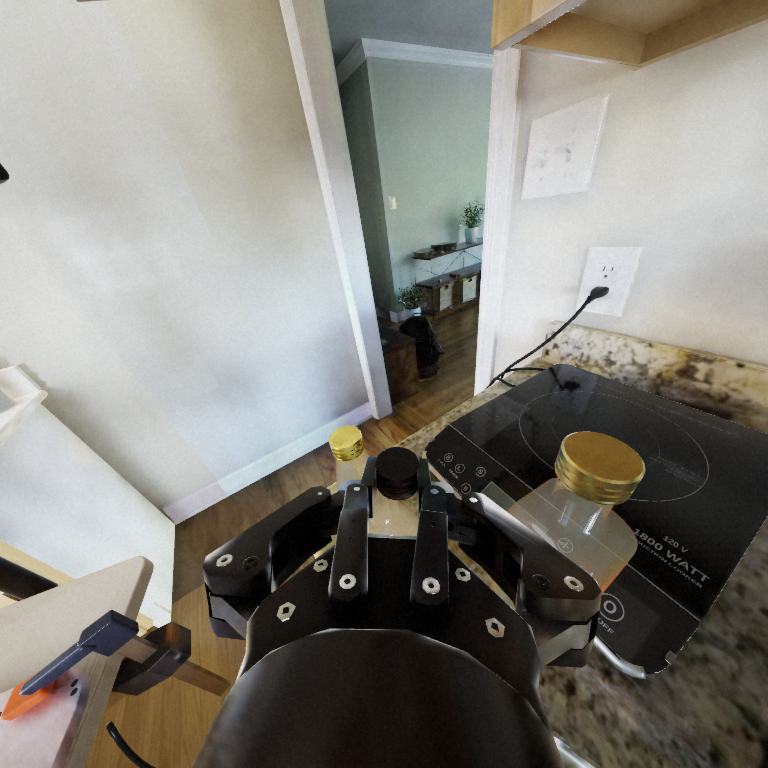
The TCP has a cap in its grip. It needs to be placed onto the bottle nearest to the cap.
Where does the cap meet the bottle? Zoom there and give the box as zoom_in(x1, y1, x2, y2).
zoom_in(300, 420, 450, 570)
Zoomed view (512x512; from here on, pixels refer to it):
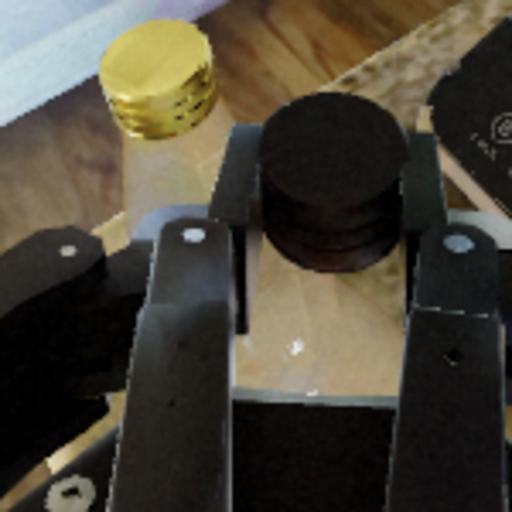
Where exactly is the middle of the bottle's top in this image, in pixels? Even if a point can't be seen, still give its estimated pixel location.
[275, 275]
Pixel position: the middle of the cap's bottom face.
[333, 207]
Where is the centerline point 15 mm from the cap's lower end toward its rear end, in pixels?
[332, 156]
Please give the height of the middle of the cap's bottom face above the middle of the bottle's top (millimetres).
24.5 mm
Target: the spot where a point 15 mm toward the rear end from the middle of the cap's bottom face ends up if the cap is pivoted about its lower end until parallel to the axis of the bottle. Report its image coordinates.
[324, 159]
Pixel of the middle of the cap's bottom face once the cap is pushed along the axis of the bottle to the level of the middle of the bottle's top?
[346, 278]
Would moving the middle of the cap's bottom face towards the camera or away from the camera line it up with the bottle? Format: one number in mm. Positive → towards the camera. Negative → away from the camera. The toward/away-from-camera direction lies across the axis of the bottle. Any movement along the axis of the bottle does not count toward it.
-4.8
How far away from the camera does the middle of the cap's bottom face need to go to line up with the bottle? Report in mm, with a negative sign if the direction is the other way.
4.8
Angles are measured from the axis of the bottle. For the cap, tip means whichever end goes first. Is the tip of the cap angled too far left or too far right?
Too far left
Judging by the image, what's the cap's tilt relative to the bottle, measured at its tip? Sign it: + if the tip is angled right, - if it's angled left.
-6°
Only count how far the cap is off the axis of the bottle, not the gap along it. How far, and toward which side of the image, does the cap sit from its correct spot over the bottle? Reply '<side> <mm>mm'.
right 14.9mm
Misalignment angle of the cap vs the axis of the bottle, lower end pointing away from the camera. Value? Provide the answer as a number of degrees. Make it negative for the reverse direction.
0
